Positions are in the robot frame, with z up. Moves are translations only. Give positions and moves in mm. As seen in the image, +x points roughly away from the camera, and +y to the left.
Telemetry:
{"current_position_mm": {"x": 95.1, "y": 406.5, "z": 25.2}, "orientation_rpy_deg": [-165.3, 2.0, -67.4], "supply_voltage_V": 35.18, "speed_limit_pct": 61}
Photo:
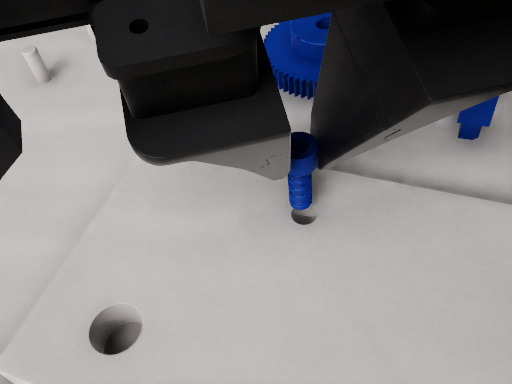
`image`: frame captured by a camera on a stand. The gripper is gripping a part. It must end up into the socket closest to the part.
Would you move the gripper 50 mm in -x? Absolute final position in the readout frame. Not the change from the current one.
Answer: {"x": 45.1, "y": 406.5, "z": 25.2}

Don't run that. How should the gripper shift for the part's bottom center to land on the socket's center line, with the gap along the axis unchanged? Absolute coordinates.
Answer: {"x": 91.0, "y": 404.8, "z": 25.2}
